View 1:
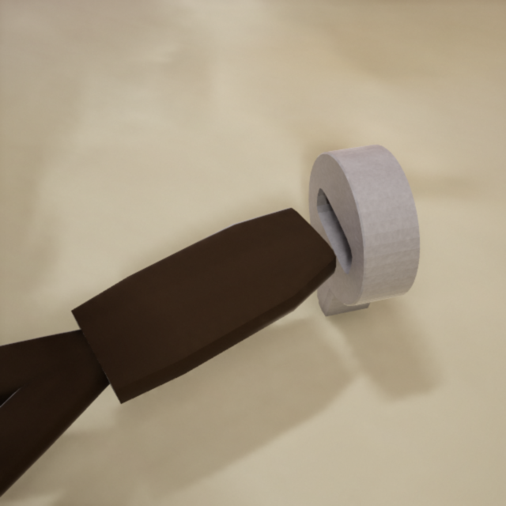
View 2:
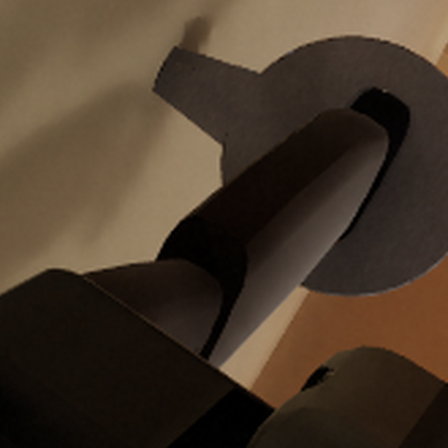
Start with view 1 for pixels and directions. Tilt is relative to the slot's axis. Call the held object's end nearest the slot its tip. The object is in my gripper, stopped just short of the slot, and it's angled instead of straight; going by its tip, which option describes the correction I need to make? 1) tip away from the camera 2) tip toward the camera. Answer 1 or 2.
2
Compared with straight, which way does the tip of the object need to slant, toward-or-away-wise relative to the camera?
Toward the camera
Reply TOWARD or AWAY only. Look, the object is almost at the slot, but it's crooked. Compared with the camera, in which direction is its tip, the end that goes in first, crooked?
AWAY
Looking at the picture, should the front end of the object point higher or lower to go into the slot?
lower
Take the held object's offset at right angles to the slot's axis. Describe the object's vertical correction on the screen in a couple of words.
Move it up
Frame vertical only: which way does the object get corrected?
Toward the top
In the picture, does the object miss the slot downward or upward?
It misses downward in the picture.
